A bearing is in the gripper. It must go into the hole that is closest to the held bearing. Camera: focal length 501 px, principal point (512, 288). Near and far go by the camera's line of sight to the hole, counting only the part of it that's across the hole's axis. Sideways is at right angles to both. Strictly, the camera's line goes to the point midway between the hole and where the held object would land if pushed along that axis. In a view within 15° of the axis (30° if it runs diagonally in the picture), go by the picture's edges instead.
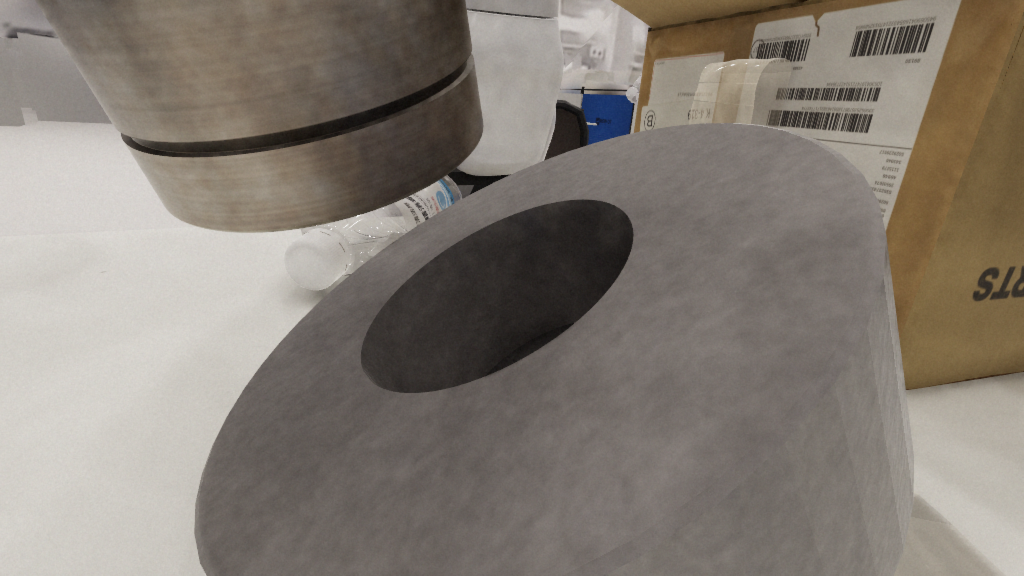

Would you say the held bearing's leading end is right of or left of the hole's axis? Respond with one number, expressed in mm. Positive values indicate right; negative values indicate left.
-11
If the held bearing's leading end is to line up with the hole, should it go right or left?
Right
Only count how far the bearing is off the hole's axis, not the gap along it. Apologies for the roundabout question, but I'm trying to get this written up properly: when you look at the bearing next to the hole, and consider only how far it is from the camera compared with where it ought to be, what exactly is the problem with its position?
It's too far from the camera
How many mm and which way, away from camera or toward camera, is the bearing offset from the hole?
10 mm away from the camera.
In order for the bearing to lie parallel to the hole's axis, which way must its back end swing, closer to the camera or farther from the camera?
Farther
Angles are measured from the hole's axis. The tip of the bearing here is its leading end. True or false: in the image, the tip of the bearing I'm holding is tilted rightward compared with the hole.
False
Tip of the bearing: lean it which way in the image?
Right
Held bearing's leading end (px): (331, 149)
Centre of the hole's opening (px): (489, 280)
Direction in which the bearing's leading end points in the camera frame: [0.11, 0.77, 0.63]
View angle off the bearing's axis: 70 degrees
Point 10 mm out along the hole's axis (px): (462, 234)
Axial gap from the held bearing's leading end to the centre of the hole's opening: 31 mm
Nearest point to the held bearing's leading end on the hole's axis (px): (394, 119)
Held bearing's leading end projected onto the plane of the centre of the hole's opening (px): (427, 292)
